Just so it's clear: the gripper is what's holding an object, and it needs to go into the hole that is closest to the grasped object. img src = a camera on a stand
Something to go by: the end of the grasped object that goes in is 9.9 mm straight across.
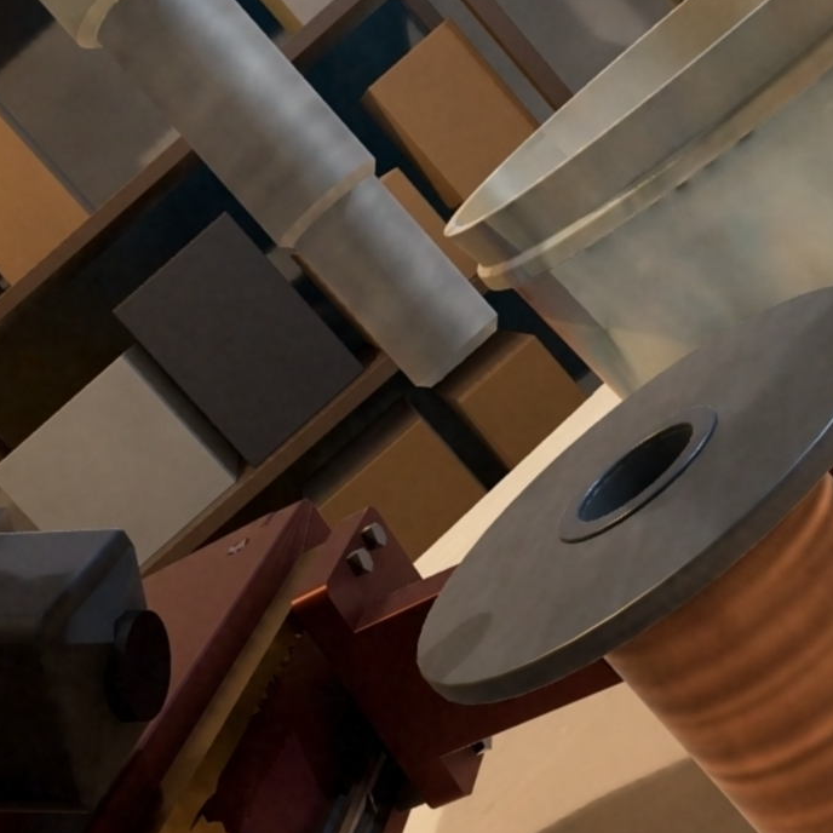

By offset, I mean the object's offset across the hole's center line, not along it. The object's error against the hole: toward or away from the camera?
Toward
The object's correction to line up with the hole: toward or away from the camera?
Away
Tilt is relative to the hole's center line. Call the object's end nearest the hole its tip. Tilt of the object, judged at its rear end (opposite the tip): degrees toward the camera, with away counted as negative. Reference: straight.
-7°
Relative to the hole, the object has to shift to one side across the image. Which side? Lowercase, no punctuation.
right
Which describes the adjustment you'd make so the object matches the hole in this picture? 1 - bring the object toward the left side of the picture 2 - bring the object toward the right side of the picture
2
